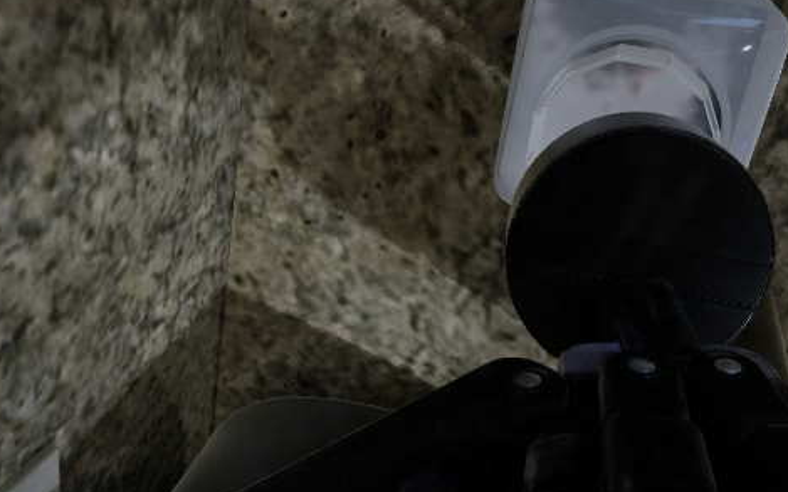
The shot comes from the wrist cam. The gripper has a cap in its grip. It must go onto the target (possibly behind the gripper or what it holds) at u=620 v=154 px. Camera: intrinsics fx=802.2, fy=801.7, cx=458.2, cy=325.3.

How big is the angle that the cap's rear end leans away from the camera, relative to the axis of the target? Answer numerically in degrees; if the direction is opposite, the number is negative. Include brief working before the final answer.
Leading end at [626, 234]
20 mm back along its center line: [637, 262]
If it were straight, that would be at [620, 268]
The difference has a component of 8.3 px closer to the camera
At about 4.46 px/mm, that's 8.3 / 4.46 = 1.9 mm
Its rear end leans asin(1.9 / 20) = 5° that way, so its leading end points farther from the camera
Final answer: -5

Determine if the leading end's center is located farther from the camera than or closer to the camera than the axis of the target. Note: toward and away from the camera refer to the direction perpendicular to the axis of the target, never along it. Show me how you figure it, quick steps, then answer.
Leading end at [626, 234], target at [620, 154]
Gap along the axis ≈ 28.8 mm
Pushed straight on, it lands at [633, 194]
Its miss has a component of 37.2 px farther from the camera
Scale that way ≈ 3.79 px/mm
Offset = 37.2 / 3.79 = 9.8 mm
Final answer: farther

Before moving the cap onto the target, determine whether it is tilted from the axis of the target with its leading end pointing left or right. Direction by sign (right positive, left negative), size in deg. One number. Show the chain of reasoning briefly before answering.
Leading end at [626, 234]
20 mm back along its center line: [637, 262]
If it were straight, that would be at [620, 268]
The difference has a component of 14.7 px right
At about 4.9 px/mm, that's 14.7 / 4.9 = 3.0 mm
Its rear end leans asin(3.0 / 20) = 9° that way, so its leading end points left
Final answer: -9

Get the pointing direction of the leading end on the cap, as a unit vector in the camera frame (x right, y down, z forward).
[0.08, -0.40, 0.91]

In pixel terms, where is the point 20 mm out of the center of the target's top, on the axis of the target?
[614, 177]

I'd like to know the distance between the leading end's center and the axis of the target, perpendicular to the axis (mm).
11.1 mm
